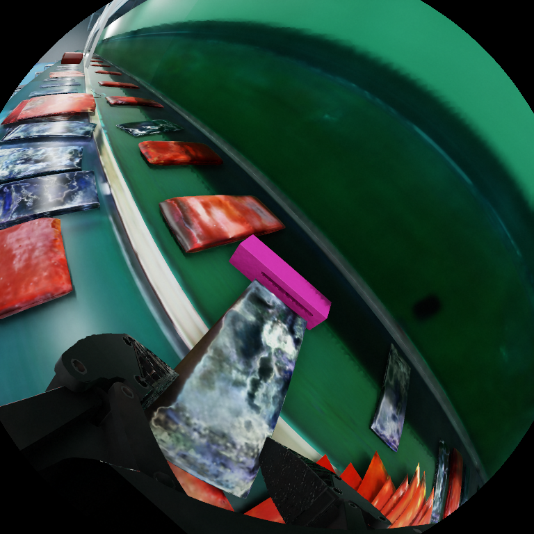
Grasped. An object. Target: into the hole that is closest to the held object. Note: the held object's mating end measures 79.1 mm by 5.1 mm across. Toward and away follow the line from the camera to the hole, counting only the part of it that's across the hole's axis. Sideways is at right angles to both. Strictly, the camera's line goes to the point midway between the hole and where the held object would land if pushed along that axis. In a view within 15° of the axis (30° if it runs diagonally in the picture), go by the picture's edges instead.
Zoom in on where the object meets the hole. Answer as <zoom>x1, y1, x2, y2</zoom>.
<zoom>110, 260, 380, 530</zoom>
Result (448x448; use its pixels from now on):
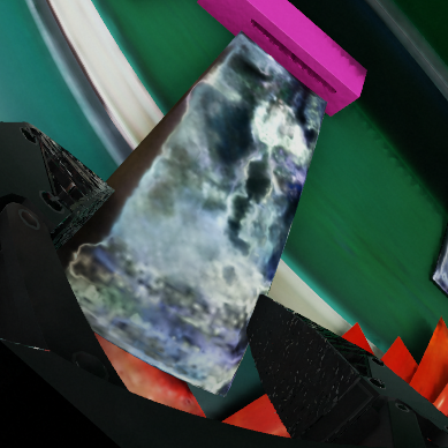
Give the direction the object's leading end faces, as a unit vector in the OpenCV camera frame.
[0.30, -0.34, 0.89]
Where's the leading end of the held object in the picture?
(284, 67)
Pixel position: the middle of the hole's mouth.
(293, 57)
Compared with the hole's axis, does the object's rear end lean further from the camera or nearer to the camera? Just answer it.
Nearer
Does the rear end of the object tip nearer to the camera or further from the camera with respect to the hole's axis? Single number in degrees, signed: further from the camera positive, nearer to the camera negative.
-9.2
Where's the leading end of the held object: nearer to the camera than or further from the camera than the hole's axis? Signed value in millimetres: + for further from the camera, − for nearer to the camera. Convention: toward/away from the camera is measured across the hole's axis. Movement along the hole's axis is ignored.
4.9
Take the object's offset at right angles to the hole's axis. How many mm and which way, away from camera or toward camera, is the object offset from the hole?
4.9 mm away from the camera.
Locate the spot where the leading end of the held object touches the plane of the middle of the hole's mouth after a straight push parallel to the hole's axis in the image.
(288, 61)
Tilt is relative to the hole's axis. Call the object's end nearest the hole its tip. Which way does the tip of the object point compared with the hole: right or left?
Left
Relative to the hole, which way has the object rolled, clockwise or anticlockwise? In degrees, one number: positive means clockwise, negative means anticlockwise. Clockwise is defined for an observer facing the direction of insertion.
-0.2
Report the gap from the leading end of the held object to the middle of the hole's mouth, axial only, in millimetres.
8.6
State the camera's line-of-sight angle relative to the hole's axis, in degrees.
39.8
